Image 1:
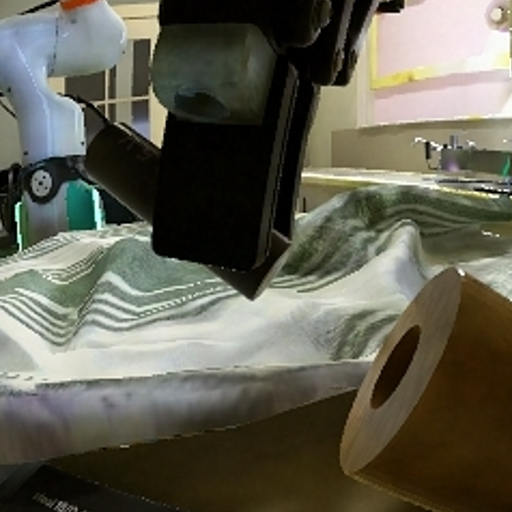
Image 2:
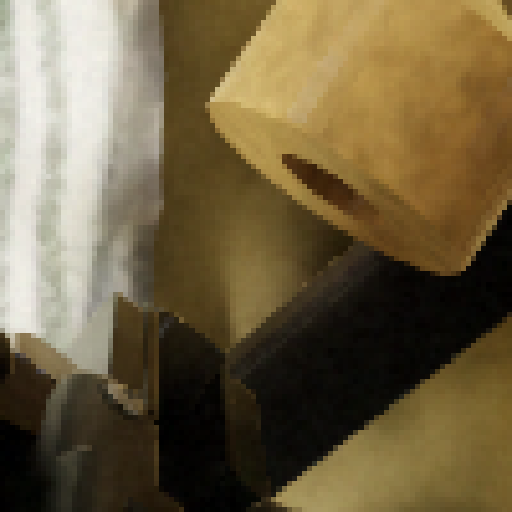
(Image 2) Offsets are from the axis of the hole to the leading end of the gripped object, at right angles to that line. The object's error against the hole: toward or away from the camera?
Toward
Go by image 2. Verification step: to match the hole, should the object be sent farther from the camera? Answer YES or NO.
YES
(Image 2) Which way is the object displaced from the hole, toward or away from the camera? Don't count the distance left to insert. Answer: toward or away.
toward
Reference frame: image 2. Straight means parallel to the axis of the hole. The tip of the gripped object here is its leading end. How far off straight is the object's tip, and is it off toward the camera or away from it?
6°, away from the camera
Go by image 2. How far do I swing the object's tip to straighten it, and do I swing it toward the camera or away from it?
6°, toward the camera
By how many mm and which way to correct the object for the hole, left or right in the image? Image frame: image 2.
6 mm right
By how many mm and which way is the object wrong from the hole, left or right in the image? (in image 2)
6 mm left
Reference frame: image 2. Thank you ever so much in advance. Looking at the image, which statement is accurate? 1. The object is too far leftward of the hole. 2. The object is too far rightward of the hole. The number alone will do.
1
